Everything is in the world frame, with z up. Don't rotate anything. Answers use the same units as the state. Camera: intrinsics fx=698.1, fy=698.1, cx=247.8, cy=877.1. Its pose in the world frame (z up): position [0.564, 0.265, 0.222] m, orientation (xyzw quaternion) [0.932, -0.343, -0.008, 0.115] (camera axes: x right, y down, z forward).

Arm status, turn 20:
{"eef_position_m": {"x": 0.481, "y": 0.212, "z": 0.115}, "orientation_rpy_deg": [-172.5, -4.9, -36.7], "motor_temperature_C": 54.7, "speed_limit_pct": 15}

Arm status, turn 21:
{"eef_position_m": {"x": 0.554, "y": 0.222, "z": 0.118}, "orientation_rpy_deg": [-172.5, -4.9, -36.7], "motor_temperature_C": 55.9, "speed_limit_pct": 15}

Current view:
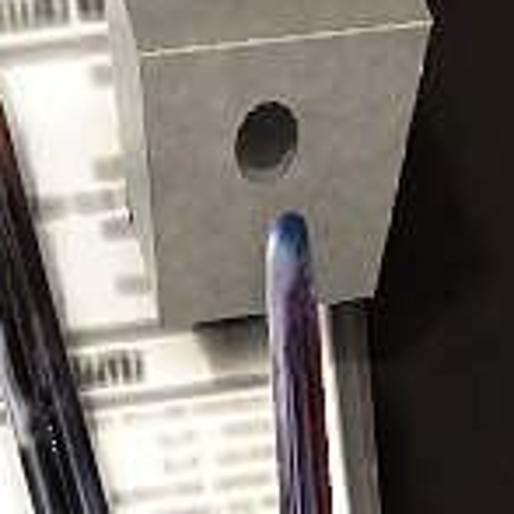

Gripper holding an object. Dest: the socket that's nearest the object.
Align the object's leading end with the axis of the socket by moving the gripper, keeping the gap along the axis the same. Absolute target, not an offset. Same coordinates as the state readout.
{"x": 0.555, "y": 0.223, "z": 0.120}

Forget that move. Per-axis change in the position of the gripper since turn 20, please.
{"x": 0.073, "y": 0.010, "z": 0.003}

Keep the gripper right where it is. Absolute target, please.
{"x": 0.554, "y": 0.222, "z": 0.118}
